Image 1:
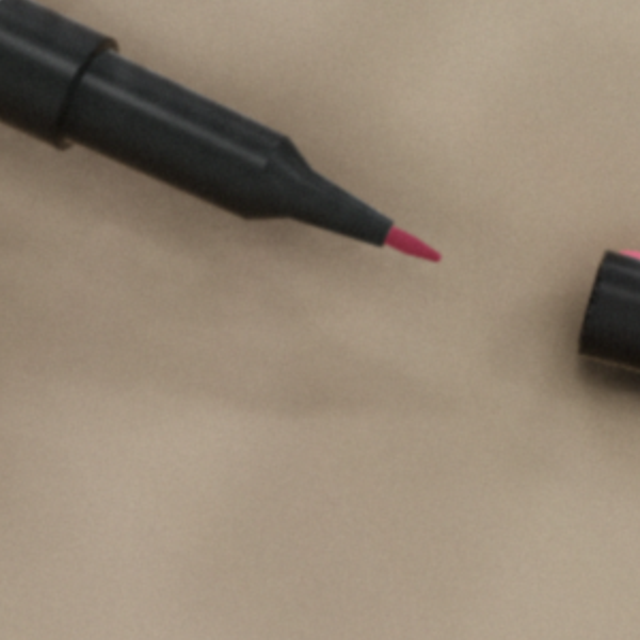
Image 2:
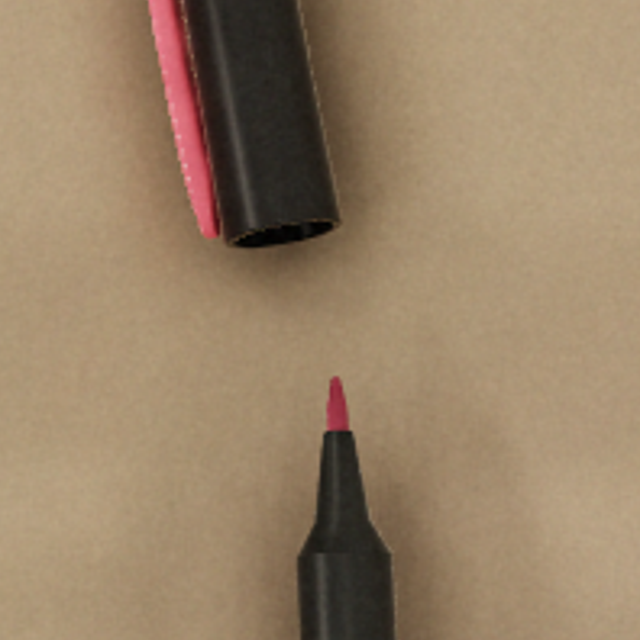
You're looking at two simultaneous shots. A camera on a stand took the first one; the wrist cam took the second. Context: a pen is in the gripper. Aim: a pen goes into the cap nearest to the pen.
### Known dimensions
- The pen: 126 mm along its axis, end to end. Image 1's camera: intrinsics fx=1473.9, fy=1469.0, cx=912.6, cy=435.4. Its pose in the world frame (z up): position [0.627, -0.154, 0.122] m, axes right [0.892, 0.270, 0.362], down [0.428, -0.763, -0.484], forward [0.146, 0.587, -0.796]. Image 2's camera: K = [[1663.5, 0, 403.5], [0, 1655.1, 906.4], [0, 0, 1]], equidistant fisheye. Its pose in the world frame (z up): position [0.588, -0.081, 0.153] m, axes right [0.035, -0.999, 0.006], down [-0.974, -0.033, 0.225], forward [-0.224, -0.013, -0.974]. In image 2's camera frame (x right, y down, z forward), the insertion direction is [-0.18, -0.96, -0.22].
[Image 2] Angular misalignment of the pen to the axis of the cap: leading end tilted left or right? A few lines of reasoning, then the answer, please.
Leading end at [335, 376]
20 mm back along its center line: [346, 605]
If it were straight, that would be at [377, 602]
The difference has a component of 30.6 px left
At about 11.71 px/mm, that's 30.6 / 11.71 = 2.6 mm
Its rear end leans asin(2.6 / 20) = 7° that way, so its leading end points right
So: Right
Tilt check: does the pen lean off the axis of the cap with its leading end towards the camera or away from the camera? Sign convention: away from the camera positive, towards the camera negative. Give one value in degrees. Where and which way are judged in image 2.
6
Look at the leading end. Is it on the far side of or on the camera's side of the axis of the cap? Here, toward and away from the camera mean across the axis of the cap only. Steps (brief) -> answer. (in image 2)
Image 2: leading end at [335, 376], cap at [283, 234]
Image 1: leading end at [441, 259], cap at [590, 301]
Let g be the gap along the axis, d the offset away from image 2's camera, and s the offset to the right in image 2
s ≈ 2.2 mm
In image 2 it looks 12.9 mm out along the axis: 0.98 g + 0.19 d = 12.9
In image 1 it looks 0.0 mm across the axis (down is positive): 0.57 d + 0.82 s = 0.0
Solving: g = 13.8 mm, d = -3.2 mm
So: Camera's side
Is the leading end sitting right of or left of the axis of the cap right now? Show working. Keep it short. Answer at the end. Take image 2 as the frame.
Leading end at [335, 376], cap at [283, 234]
Gap along the axis ≈ 13.8 mm
Pushed straight in, it lands at [307, 223]
Its miss has a component of 25.4 px right
Scale that way ≈ 11.57 px/mm
Offset = 25.4 / 11.57 = 2.2 mm
So: Right
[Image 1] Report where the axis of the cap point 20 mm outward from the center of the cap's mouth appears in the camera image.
[374, 240]
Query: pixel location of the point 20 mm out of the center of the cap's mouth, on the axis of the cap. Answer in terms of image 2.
[323, 452]
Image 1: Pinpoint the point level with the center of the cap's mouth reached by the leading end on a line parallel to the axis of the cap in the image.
[592, 302]
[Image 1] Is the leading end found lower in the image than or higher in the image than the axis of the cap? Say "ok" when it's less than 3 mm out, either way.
ok
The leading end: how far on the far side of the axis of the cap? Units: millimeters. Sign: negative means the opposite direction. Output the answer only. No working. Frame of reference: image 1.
-3.8
